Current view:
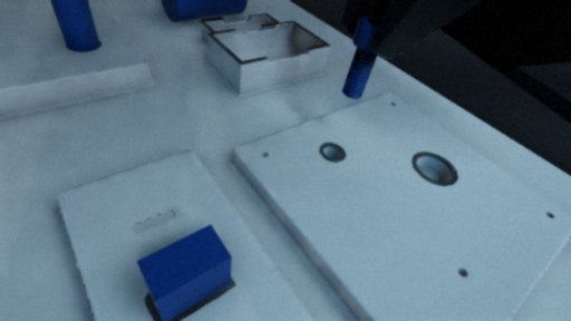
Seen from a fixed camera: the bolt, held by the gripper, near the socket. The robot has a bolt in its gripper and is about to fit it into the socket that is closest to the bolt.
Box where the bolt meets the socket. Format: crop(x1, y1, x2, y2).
crop(240, 10, 440, 210)
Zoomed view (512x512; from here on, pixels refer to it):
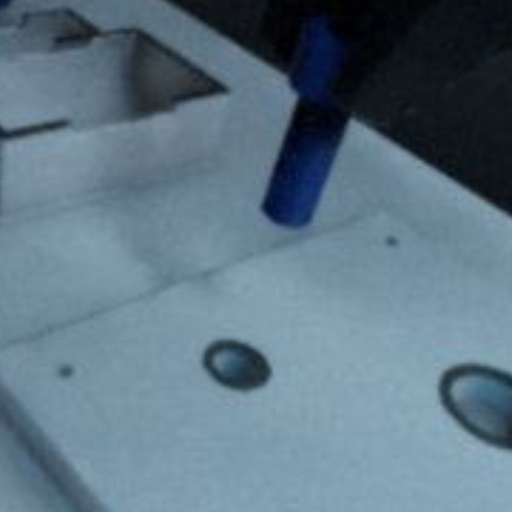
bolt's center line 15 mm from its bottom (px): (317, 126)
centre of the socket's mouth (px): (236, 364)
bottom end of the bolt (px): (285, 214)
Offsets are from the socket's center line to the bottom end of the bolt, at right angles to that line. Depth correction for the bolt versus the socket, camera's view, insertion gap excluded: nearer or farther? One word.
nearer
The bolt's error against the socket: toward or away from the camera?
Away
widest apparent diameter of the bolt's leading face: 52 px
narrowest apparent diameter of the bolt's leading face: 26 px
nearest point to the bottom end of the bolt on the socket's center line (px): (284, 224)
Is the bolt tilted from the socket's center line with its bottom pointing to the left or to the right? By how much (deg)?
1° left
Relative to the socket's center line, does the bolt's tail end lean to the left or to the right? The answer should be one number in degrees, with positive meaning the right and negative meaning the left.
1
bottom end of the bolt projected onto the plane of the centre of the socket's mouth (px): (238, 353)
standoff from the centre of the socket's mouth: 30.0 mm
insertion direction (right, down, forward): [-0.15, 0.70, 0.70]
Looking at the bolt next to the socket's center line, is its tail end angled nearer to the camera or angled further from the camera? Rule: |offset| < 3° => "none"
none
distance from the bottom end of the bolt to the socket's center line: 3.1 mm
